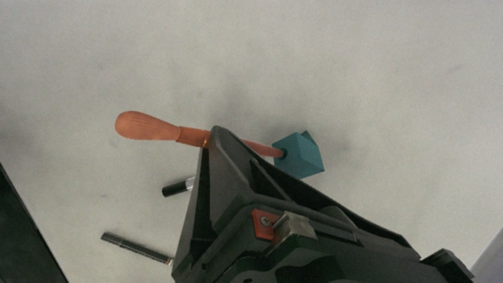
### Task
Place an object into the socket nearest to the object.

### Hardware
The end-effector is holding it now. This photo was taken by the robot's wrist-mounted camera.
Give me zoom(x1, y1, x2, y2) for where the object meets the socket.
zoom(240, 100, 340, 200)
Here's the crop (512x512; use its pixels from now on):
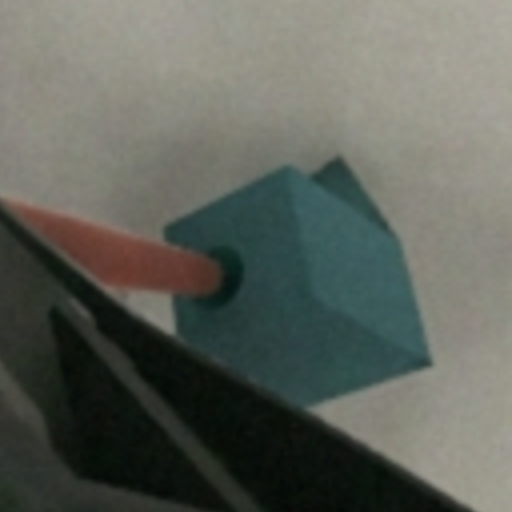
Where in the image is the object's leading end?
[211, 278]
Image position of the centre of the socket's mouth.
[215, 278]
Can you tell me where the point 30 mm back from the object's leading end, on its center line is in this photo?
[84, 252]
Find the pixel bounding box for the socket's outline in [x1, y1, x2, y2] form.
[188, 246, 243, 310]
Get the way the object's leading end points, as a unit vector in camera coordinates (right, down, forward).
[0.74, 0.17, 0.65]
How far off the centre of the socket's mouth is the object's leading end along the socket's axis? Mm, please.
0.8 mm
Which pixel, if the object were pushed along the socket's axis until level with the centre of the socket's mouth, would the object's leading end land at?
[214, 279]
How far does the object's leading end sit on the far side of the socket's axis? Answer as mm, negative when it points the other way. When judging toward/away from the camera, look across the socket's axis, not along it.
0.1
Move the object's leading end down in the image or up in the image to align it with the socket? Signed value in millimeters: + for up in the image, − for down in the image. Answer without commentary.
0.3
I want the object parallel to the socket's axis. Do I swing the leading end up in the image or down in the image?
Down
